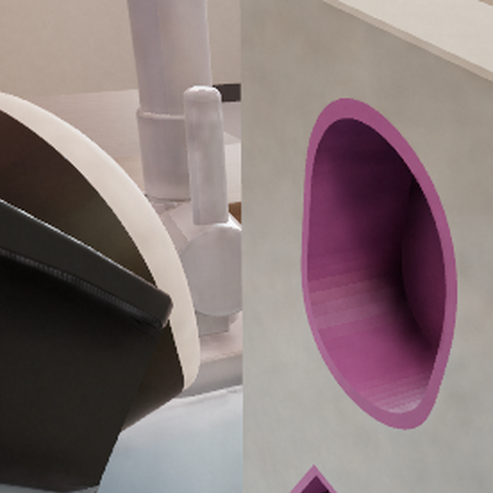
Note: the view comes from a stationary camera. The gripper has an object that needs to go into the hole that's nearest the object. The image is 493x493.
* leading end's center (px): [114, 236]
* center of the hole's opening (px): [365, 272]
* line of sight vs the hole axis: 59°
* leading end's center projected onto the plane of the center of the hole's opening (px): [364, 195]

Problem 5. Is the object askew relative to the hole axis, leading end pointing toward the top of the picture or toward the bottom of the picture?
up

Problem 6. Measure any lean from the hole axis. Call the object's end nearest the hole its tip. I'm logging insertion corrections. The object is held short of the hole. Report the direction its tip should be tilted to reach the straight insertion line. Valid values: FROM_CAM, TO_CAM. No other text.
TO_CAM

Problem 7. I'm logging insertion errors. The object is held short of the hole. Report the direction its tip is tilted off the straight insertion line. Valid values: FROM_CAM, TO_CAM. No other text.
FROM_CAM

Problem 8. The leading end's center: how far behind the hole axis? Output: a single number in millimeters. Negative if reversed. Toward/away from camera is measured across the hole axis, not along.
-3.6
